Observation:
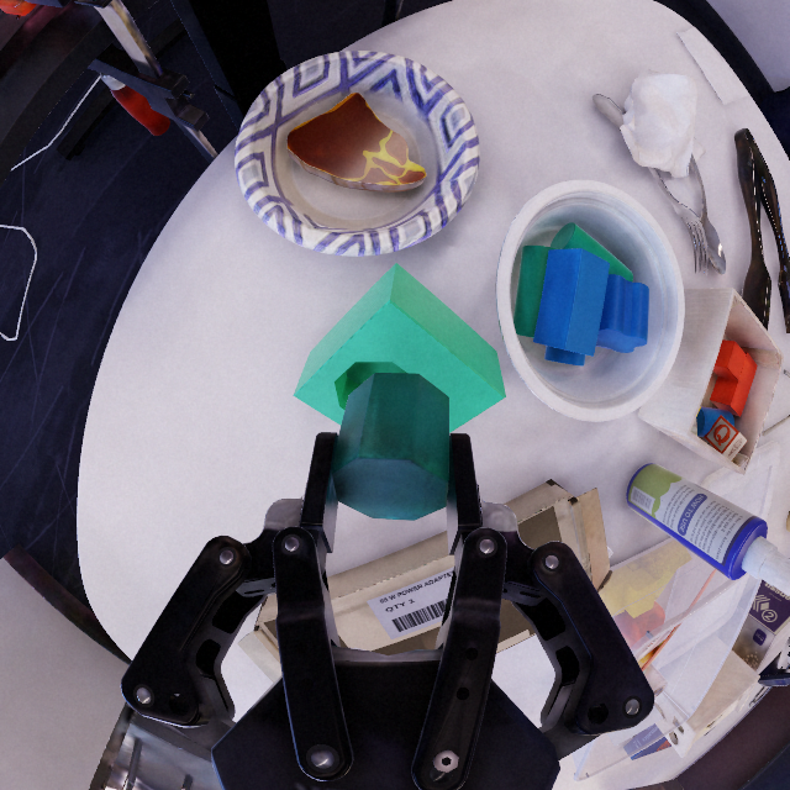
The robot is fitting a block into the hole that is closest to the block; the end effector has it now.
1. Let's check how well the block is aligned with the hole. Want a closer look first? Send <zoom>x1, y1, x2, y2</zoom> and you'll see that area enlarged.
<zoom>270, 140, 640, 510</zoom>
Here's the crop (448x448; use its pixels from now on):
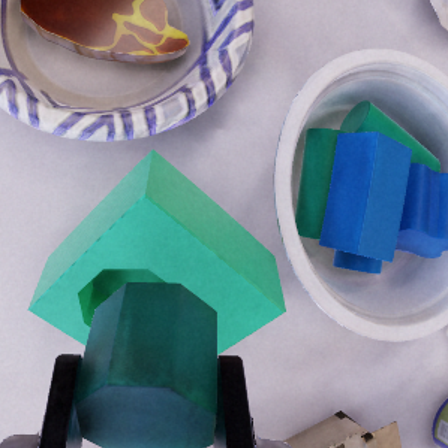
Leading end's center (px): (156, 326)
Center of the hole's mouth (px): (130, 308)
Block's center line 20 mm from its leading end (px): (150, 374)
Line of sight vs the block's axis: 46 deg
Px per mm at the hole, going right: 2.5
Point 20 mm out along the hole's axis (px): (124, 345)
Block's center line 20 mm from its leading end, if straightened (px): (152, 374)
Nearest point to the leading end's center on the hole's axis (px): (122, 361)
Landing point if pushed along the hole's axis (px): (161, 274)

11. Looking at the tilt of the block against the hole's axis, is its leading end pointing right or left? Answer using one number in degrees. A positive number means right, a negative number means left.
1

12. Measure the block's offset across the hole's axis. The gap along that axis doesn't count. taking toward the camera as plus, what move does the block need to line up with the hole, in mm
-19.6 mm

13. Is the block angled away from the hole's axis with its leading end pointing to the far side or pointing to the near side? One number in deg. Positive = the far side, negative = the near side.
-1
